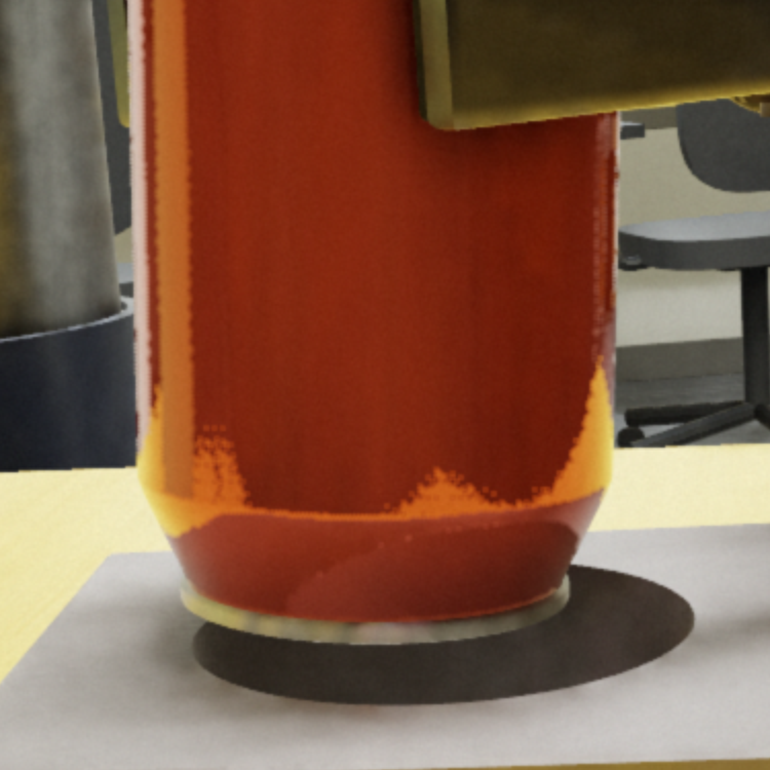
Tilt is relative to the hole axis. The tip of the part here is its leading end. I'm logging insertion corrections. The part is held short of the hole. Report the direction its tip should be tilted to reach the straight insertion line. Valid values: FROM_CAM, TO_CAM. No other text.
FROM_CAM

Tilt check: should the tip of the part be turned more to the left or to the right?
right

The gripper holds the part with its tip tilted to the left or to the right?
The tip is tilted to the left.

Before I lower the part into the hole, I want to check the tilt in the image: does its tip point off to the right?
No

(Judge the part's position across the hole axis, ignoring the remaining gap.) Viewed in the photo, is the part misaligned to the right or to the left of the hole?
Left

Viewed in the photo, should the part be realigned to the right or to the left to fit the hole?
Right

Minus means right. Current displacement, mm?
8.8 mm

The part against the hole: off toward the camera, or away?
away
